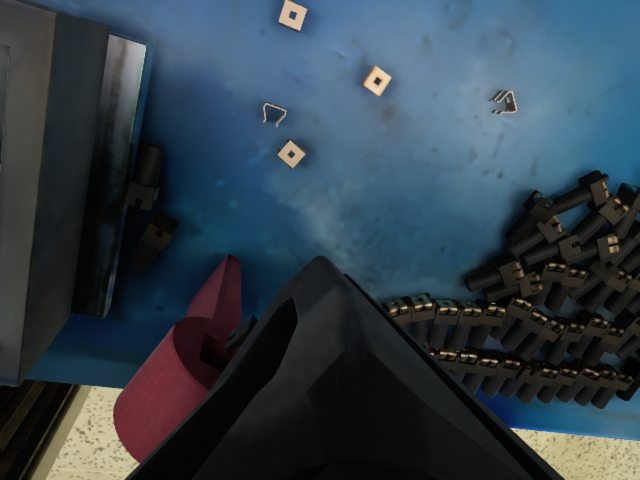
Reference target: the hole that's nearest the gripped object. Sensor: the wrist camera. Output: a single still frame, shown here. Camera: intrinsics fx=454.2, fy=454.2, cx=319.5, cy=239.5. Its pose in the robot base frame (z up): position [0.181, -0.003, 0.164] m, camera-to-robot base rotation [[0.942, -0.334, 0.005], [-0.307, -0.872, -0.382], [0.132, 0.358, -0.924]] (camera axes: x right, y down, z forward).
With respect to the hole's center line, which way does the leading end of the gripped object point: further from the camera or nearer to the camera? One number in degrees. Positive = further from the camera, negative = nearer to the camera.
1

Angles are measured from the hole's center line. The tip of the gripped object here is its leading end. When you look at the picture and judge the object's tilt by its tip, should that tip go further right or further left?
The tip should go further right.

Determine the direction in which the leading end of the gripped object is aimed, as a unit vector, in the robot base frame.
[-0.91, -0.41, -0.07]

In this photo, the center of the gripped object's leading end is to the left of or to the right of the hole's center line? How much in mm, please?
2.8 mm right

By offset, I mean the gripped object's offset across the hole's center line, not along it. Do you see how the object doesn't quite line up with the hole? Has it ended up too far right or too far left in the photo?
It's ended up too far right.

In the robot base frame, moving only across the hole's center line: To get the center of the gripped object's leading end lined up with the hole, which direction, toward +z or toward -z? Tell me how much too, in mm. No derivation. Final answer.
3.7 mm -z

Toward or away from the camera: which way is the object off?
Toward the camera

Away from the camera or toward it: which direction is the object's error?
Toward the camera.

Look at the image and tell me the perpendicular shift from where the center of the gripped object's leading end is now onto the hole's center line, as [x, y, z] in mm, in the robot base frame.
[-0.9, 1.4, -3.7]

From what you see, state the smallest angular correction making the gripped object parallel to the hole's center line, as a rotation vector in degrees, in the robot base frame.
[-2, 4, 8]
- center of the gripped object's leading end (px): x=241, y=355
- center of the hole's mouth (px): x=224, y=358
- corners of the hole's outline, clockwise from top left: x=204, y=332, x=247, y=357, x=246, y=385, x=199, y=359
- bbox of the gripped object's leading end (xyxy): [222, 332, 259, 379]
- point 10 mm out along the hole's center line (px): x=248, y=330
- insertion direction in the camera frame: [-0.63, 0.75, 0.20]
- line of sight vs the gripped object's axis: 61°
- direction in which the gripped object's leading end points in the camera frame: [-0.74, 0.64, 0.22]
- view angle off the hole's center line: 60°
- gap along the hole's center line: 5.2 mm
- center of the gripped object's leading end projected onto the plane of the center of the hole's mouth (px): x=229, y=370
